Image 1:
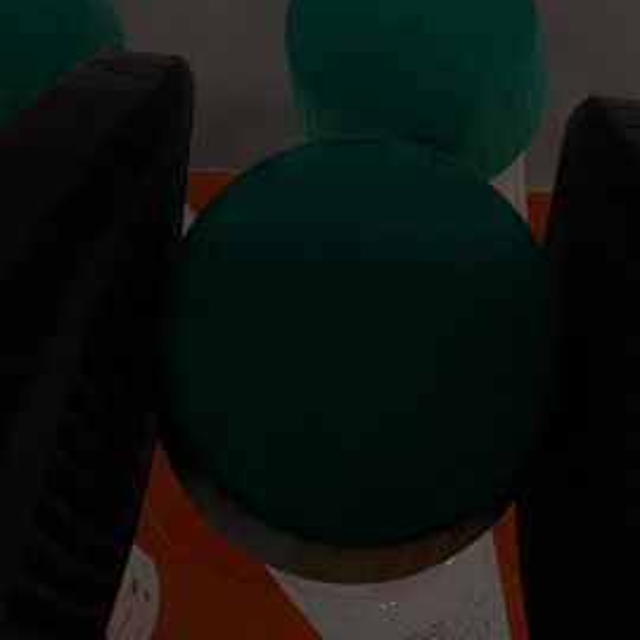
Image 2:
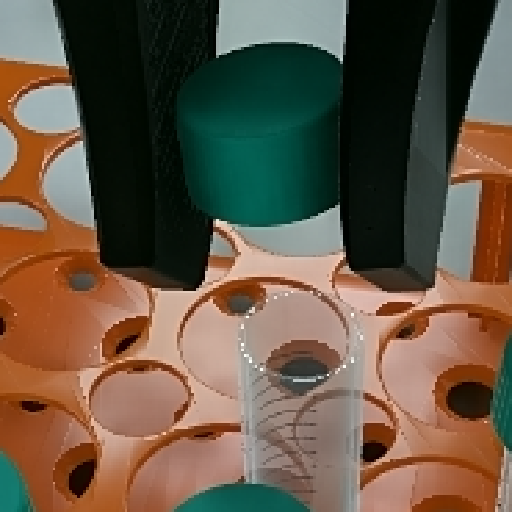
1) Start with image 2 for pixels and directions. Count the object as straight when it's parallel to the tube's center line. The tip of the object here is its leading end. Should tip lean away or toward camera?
away
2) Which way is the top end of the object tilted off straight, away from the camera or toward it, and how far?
Away from the camera, 6 degrees
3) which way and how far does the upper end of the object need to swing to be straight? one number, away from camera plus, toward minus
-6°
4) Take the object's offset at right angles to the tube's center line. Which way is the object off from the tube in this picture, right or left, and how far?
Left, 2.5 mm
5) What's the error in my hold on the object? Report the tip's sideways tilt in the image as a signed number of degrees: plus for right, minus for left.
9°
